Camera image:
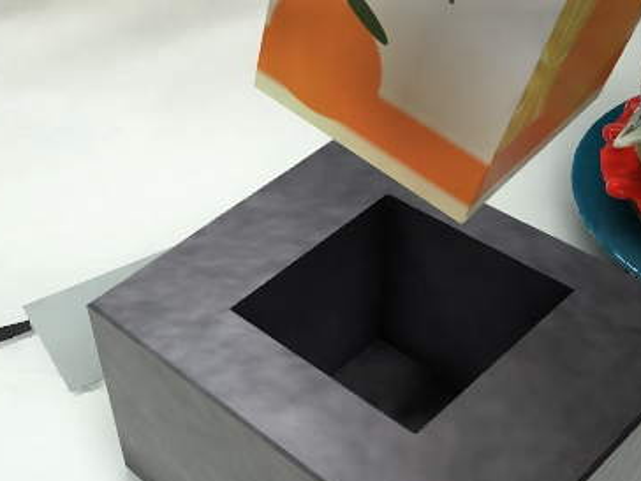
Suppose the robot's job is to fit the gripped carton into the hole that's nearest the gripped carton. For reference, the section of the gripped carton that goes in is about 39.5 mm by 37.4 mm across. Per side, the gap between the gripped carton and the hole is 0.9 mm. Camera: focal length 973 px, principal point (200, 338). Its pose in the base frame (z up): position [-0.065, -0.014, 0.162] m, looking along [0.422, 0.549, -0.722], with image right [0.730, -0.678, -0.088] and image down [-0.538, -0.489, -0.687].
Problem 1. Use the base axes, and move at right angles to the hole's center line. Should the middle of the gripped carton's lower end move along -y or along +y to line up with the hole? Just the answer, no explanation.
-y

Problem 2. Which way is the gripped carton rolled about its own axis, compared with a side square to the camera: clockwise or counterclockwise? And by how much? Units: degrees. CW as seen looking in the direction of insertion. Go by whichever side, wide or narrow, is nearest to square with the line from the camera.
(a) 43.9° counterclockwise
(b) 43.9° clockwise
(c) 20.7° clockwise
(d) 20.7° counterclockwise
c

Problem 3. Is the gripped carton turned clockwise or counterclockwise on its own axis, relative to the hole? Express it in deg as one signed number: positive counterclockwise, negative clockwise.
5.3

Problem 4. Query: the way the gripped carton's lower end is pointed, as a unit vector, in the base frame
[-0.06, 0.23, -0.97]

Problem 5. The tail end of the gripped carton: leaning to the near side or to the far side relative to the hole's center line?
Near side

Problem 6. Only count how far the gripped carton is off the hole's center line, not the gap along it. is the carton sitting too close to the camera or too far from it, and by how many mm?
too far from the camera, 11.2 mm

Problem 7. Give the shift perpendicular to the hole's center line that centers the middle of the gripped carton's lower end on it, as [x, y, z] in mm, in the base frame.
[-10.1, -5.0, 0.0]

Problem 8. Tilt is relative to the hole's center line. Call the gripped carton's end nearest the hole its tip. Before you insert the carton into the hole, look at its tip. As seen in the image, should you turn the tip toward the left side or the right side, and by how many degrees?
The right side, 12.9 degrees

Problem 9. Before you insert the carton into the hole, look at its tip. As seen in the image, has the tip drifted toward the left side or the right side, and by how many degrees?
The left side, 12.9 degrees
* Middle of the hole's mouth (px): (399, 299)
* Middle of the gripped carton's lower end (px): (429, 91)
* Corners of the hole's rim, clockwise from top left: (229, 309), (387, 192), (575, 290), (415, 435)
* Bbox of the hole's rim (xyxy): [229, 192, 575, 435]
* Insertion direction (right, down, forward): [0.09, 0.69, 0.72]
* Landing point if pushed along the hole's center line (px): (414, 255)
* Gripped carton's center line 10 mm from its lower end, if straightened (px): (435, 30)
